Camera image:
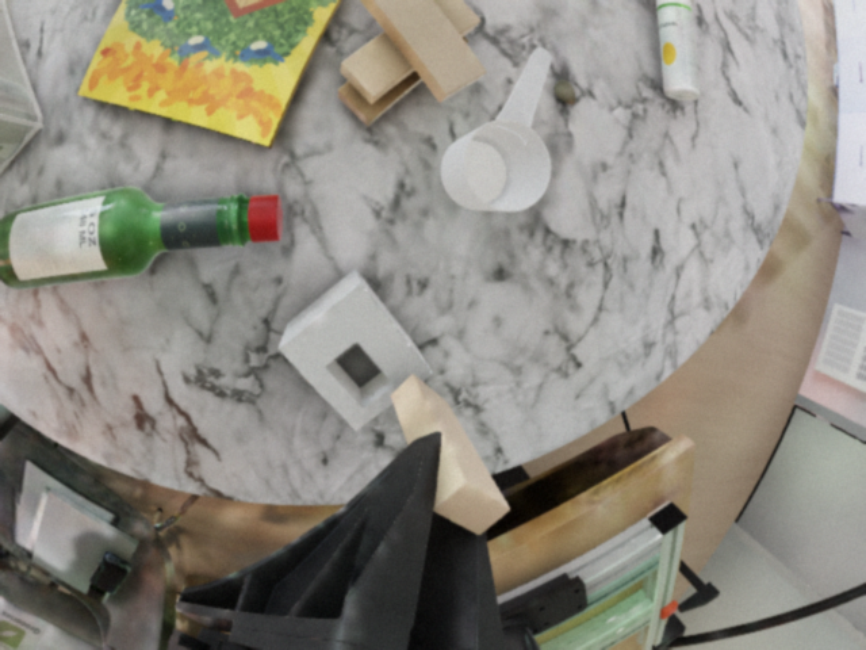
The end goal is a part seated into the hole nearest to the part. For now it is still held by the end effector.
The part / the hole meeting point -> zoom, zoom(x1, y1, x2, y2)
zoom(250, 290, 530, 570)
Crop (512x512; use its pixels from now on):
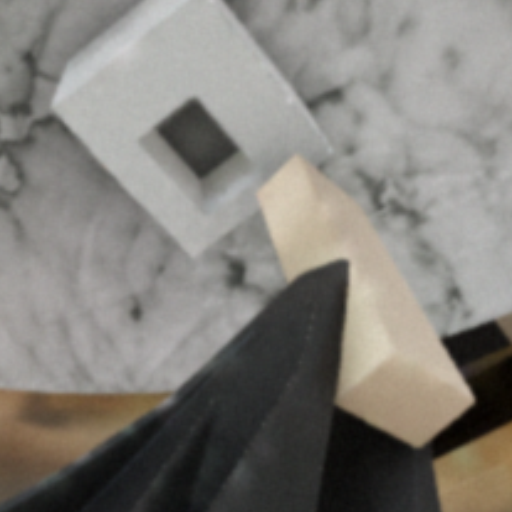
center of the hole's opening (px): (200, 158)
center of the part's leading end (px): (309, 199)
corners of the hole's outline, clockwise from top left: (136, 140), (194, 94), (263, 175), (206, 217)
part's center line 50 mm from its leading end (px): (366, 319)
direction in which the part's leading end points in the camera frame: [-0.26, -0.33, 0.91]
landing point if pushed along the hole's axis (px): (297, 173)
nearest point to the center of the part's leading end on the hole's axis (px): (204, 183)
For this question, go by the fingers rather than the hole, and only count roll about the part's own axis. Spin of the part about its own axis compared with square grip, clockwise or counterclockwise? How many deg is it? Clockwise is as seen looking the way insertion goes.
counterclockwise, 7°
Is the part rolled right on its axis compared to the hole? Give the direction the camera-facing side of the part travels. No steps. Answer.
no
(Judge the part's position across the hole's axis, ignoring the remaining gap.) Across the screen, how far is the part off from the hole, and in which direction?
23.9 mm to the right
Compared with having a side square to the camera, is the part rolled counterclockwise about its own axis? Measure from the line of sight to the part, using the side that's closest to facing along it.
yes
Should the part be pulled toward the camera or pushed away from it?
pulled
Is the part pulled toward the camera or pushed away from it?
pushed
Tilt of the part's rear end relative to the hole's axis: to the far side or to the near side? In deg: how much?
far side, 4°
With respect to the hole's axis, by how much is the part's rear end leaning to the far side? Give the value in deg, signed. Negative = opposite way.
+4
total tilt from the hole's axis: 4°
